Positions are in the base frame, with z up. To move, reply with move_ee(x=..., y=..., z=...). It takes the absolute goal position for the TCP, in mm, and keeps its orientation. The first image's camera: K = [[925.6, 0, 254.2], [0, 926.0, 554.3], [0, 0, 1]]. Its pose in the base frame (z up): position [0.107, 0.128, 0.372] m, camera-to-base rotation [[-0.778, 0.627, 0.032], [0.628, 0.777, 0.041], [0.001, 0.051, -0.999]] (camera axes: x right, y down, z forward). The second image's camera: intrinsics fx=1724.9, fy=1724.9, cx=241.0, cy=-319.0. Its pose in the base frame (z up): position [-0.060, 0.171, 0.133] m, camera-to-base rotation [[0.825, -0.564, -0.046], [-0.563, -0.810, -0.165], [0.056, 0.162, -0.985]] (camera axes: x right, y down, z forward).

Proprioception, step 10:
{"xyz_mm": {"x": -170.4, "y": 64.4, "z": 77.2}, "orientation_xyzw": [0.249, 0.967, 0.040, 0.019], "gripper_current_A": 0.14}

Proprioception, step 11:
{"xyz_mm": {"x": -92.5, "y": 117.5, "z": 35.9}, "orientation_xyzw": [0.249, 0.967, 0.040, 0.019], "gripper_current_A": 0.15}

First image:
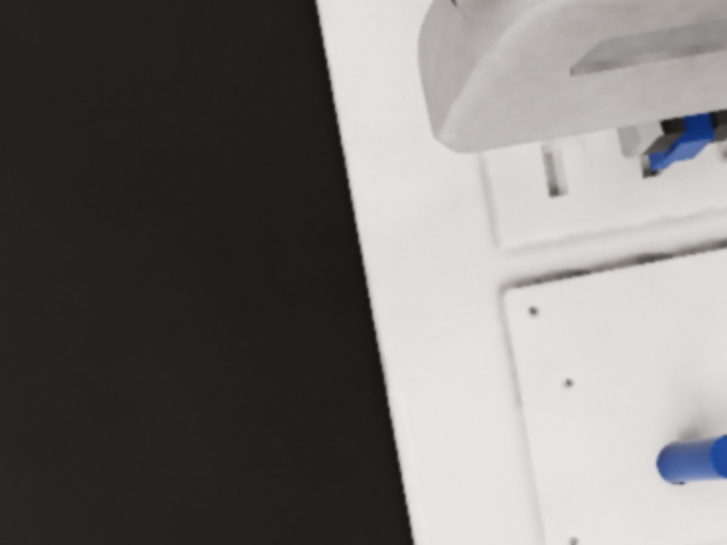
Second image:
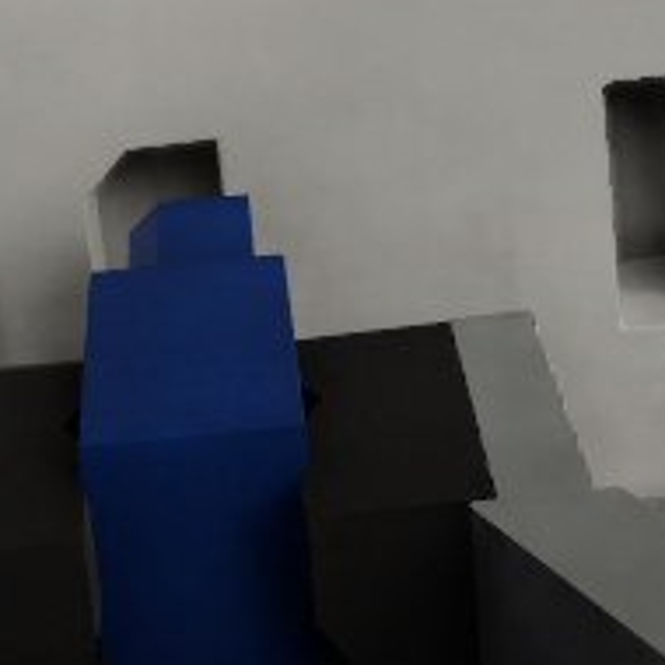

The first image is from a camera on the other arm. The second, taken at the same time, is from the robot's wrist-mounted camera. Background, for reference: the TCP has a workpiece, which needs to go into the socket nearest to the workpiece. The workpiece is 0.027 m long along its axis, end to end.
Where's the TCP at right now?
{"x": -92.5, "y": 117.5, "z": 35.9}
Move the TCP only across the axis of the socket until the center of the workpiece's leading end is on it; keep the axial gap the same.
move_ee(x=-95.7, y=117.0, z=35.9)
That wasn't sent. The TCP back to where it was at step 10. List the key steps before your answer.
Now at {"x": -92.5, "y": 117.5, "z": 35.9}
Move by {"x": -77.9, "y": -53.1, "z": 41.3}
x: -92.5 - 77.9 = -170.4
y: 117.5 - 53.1 = 64.4
z: 35.9 + 41.3 = 77.2
Final answer: move_ee(x=-170.4, y=64.4, z=77.2)
